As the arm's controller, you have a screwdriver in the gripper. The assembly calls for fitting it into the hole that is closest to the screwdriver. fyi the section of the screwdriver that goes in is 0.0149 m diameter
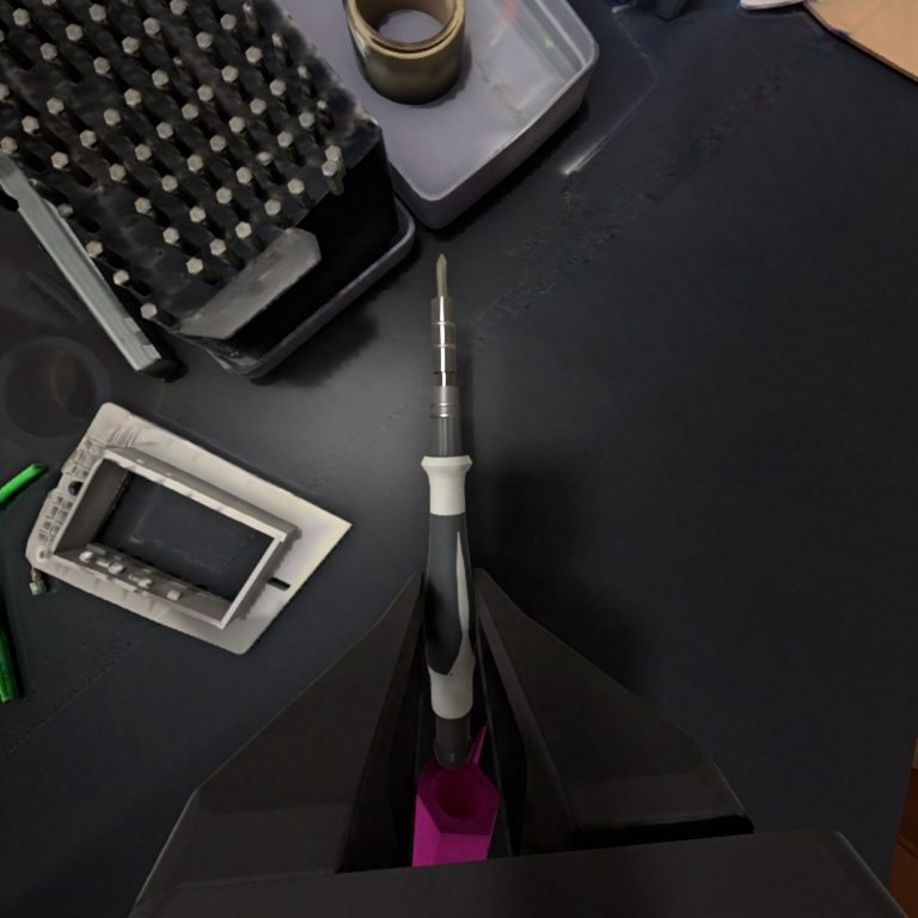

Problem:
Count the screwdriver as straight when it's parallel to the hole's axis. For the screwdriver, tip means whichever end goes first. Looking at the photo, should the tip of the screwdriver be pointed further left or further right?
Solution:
It should be pointed further left.
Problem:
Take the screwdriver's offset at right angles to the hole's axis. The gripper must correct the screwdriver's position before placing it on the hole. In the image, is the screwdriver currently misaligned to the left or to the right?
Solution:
To the left
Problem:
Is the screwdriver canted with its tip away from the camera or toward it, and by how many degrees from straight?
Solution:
Tip away from the camera, 9°
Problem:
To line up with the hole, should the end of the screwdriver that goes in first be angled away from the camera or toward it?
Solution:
toward
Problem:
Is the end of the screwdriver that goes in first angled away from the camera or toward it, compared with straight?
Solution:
away
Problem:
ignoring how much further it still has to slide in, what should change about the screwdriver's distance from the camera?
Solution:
make it closer
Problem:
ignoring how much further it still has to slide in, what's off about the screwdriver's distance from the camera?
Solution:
it's too far
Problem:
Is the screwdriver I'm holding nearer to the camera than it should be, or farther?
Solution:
It's farther than it should be.
